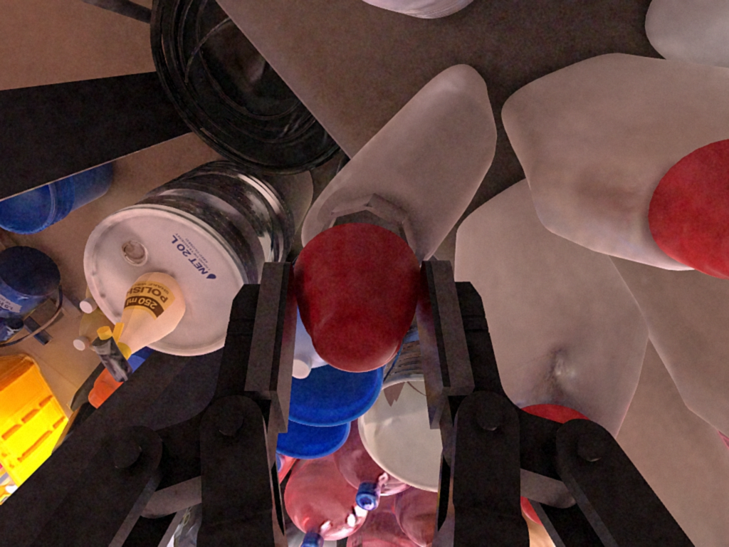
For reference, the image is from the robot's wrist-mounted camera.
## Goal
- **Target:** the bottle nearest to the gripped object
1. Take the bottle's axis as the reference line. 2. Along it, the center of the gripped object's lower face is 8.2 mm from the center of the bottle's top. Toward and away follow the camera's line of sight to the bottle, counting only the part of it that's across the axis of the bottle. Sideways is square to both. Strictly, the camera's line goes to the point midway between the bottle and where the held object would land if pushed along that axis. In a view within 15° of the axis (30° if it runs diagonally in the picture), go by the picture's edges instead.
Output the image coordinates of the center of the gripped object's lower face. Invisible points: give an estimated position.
[357, 280]
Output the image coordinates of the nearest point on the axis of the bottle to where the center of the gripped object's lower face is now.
[356, 264]
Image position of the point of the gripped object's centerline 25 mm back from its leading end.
[357, 333]
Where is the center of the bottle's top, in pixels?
[362, 252]
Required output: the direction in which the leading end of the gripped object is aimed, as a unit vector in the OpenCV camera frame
[-0.01, -0.48, 0.88]
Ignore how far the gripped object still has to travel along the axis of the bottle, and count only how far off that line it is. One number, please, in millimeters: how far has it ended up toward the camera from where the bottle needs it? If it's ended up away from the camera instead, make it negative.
-4 mm
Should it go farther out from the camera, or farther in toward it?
Farther in toward the camera, 4 mm.
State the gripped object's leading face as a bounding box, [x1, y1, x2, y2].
[293, 221, 420, 332]
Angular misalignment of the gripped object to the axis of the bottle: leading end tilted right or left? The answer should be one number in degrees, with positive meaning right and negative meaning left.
-12
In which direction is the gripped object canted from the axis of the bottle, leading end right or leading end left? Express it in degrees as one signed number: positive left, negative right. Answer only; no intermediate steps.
12
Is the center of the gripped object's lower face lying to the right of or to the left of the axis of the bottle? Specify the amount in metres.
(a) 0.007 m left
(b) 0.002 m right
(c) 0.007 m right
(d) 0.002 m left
b
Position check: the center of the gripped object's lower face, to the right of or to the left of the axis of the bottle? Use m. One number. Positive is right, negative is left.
0.002
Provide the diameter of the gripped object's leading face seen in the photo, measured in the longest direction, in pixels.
127 px
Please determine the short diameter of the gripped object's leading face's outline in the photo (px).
111 px
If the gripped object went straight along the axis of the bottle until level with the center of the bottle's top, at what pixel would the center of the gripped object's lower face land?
[363, 267]
